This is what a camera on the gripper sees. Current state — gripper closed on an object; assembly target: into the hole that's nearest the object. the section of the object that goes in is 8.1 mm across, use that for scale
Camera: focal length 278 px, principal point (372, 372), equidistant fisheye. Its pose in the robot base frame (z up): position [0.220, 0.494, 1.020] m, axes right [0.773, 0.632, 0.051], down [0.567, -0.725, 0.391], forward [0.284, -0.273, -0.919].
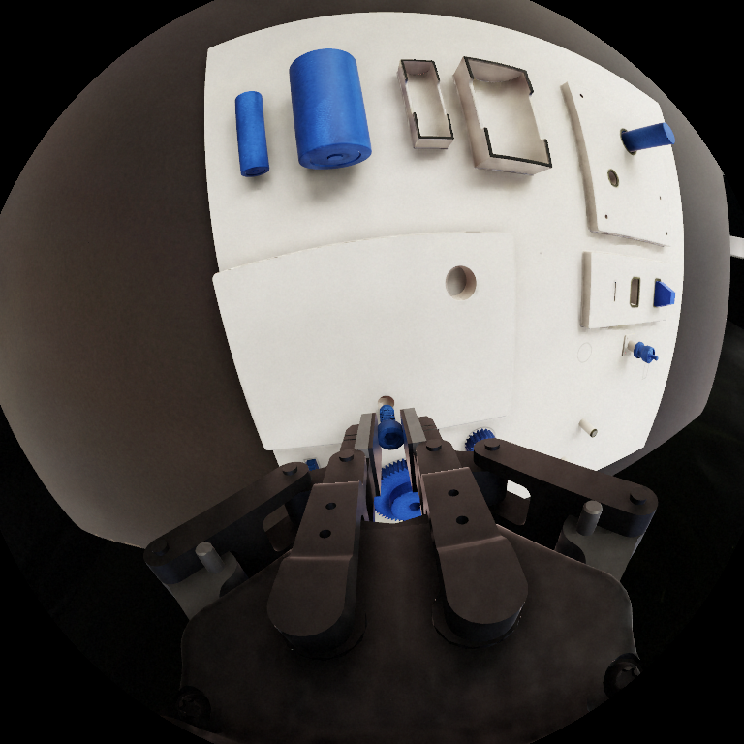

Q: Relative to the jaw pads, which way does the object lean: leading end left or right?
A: Left
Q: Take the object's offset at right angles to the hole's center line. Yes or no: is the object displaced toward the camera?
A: No
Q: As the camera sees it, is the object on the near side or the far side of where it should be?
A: the far side
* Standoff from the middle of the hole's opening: 1 mm
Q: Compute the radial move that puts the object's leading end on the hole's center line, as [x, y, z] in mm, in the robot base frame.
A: [-2.7, 2.7, 0.0]
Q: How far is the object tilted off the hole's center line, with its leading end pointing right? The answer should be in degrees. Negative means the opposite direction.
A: 1
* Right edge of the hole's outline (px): (394, 401)
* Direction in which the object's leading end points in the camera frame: [-0.03, -0.33, 0.94]
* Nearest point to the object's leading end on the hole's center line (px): (386, 404)
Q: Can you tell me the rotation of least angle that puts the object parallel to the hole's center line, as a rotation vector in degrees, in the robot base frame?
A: [2, 3, 0]
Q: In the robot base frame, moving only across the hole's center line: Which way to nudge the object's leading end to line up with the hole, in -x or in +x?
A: -x
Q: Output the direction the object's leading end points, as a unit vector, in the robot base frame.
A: [0.06, -0.03, -1.00]
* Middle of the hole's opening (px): (386, 403)
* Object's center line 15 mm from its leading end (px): (389, 425)
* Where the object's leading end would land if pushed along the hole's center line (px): (386, 409)
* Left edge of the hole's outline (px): (377, 405)
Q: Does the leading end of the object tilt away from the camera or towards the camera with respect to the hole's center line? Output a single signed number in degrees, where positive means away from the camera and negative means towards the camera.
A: 4
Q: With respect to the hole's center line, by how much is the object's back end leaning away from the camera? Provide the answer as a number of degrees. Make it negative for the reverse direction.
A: -4
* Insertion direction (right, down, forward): [-0.05, -0.39, 0.92]
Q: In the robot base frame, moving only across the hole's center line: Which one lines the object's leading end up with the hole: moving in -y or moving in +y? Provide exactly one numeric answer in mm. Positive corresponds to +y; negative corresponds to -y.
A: 3
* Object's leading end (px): (386, 411)
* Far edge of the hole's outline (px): (387, 410)
